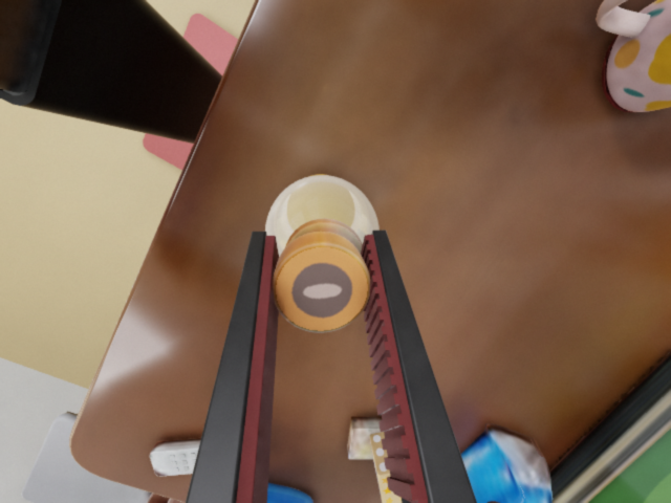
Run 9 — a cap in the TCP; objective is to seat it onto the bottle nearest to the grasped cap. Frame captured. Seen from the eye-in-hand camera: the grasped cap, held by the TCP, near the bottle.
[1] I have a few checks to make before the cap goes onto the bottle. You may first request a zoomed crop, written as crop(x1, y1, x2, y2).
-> crop(240, 200, 400, 360)
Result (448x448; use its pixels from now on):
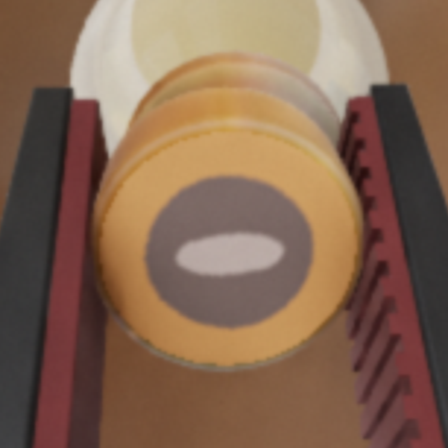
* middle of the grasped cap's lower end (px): [225, 207]
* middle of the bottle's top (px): [237, 175]
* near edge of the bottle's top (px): [231, 63]
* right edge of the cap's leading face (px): [347, 199]
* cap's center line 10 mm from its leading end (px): [228, 240]
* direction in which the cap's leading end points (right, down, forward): [-0.09, -0.30, 0.95]
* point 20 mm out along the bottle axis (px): [241, 229]
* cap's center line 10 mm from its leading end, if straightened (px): [226, 239]
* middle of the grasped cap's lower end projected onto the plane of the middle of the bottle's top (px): [224, 175]
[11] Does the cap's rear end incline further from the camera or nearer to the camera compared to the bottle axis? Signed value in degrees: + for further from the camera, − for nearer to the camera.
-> 1
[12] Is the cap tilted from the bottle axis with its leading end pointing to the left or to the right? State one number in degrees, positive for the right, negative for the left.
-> -2
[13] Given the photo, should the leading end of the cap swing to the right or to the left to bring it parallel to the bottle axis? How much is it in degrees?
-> right, 2°
